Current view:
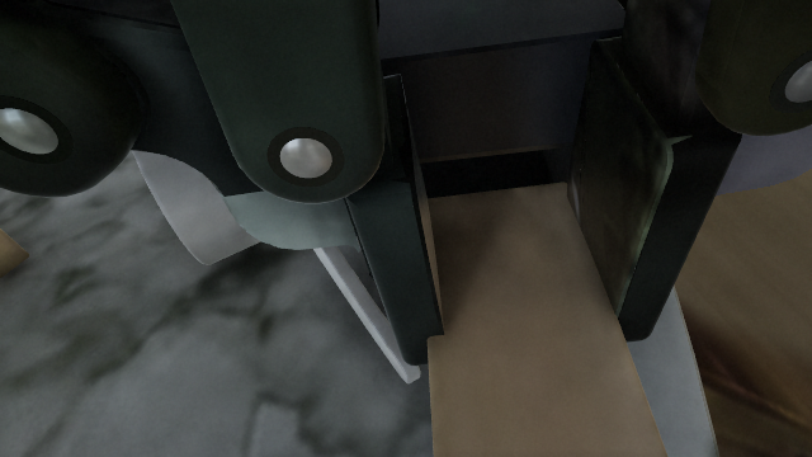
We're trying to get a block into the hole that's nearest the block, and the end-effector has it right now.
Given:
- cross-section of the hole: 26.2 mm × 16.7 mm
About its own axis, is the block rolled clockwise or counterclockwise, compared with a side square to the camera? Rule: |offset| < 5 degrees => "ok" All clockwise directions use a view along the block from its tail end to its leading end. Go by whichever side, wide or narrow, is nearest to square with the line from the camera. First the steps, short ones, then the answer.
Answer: Across its leading end, its midline runs from [423, 227] to [564, 210]
Square to the camera, that would run from [425, 232] to [564, 205]
So it's rolled about 7° clockwise
Answer: clockwise
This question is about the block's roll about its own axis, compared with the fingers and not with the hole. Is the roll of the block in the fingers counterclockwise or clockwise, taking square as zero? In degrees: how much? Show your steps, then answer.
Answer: Across its leading end, its midline runs from [423, 227] to [564, 210]
Square in the fingers, that would run from [423, 227] to [564, 210]
So it's rolled about 0°
Answer: 0 degrees
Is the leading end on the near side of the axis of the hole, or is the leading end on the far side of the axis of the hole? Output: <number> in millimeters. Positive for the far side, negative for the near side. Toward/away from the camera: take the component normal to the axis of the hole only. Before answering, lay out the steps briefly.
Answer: Leading end at [493, 219], hole at [492, 192]
Gap along the axis ≈ 2.9 mm
Pushed straight in, it lands at [490, 207]
Its miss has a component of 14.3 px to the far side
Scale that way ≈ 3.92 px/mm
Offset = 14.3 / 3.92 = 3.6 mm
Answer: 3.6
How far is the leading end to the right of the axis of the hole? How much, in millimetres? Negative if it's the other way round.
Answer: -0.9
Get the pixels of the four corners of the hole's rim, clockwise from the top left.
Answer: [413, 164], [575, 146], [563, 217], [423, 231]
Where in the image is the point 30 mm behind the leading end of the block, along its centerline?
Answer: [524, 381]
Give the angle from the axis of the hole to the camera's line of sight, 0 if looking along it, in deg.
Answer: 45 degrees
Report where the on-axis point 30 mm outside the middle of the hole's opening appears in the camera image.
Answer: [524, 348]
